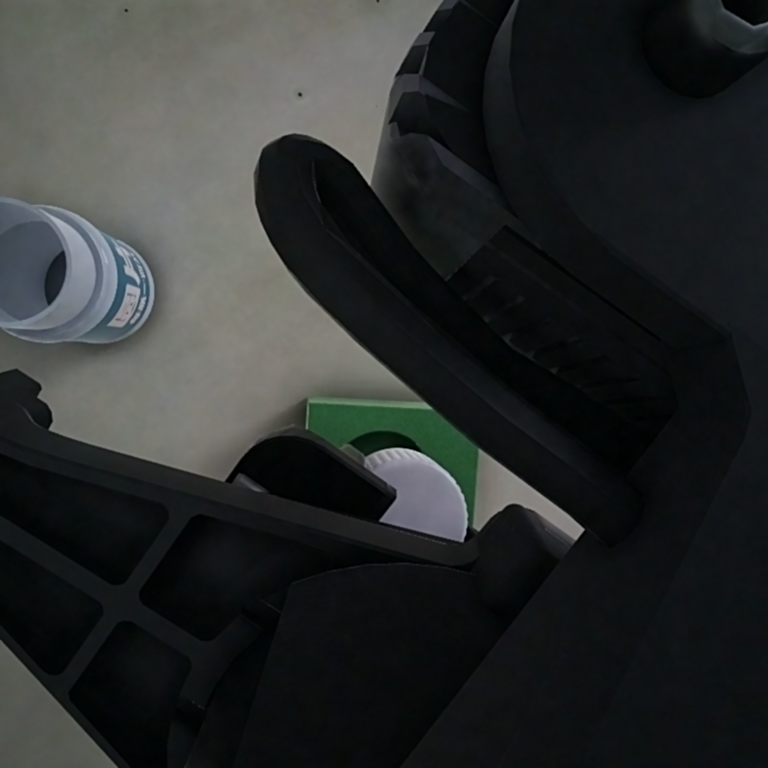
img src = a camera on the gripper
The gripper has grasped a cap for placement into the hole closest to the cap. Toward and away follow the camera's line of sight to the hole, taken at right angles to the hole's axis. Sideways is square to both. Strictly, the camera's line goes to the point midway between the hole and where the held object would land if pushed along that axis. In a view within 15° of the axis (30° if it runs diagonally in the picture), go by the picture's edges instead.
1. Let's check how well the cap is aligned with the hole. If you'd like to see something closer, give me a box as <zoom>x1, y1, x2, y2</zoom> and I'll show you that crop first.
<zoom>280, 400, 480, 600</zoom>
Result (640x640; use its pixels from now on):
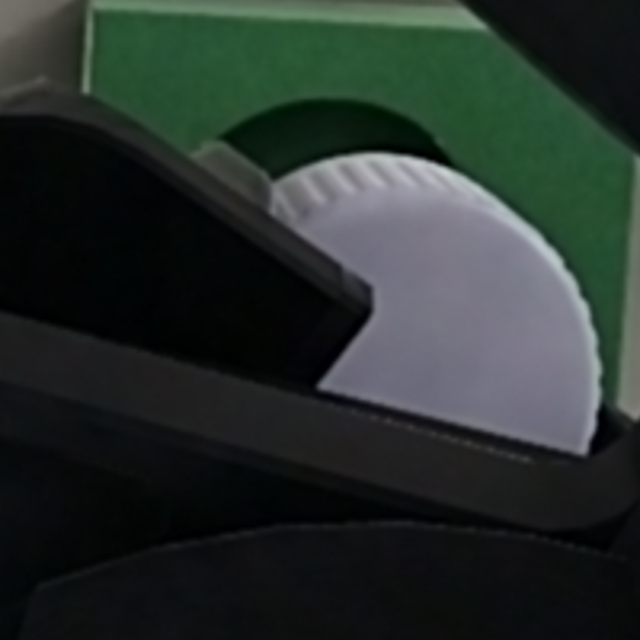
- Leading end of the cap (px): (368, 340)
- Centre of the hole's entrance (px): (324, 268)
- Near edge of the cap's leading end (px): (270, 182)
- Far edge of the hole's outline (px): (411, 409)
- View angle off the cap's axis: 17 deg
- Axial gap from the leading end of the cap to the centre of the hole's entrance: 26.7 mm
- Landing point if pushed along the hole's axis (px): (326, 272)

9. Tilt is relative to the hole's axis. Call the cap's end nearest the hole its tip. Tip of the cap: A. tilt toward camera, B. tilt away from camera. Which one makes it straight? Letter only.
A

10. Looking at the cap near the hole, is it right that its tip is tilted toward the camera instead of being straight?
No
